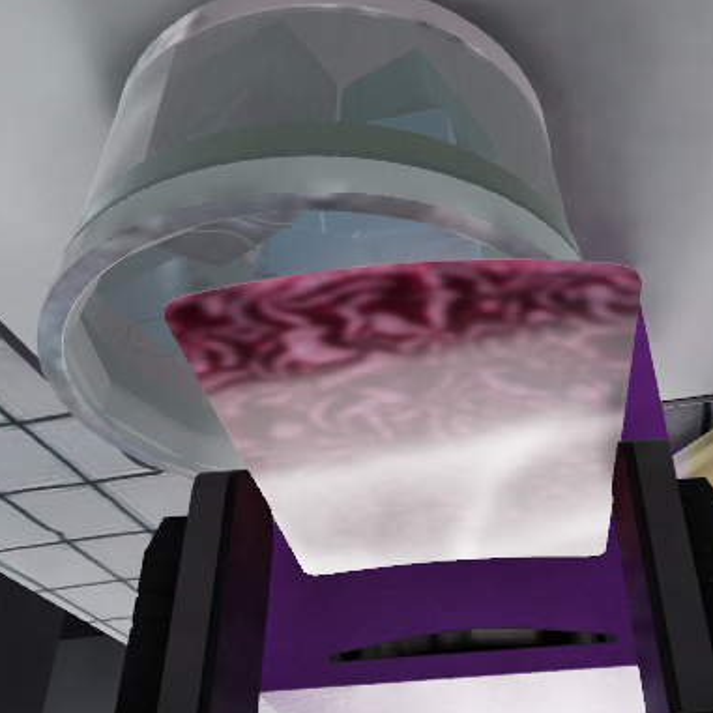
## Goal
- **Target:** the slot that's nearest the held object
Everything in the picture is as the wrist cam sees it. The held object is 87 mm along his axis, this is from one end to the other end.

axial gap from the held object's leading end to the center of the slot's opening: 39.1 mm
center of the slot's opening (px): [472, 640]

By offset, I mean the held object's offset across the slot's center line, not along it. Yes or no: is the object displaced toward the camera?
No

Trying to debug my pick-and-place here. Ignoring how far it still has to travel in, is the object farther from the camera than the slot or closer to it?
Farther
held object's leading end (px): [455, 562]
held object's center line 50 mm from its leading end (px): [429, 430]
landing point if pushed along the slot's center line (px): [470, 626]
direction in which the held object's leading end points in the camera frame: [0.06, 0.65, 0.76]

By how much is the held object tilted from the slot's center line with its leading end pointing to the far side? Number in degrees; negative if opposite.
-0.9
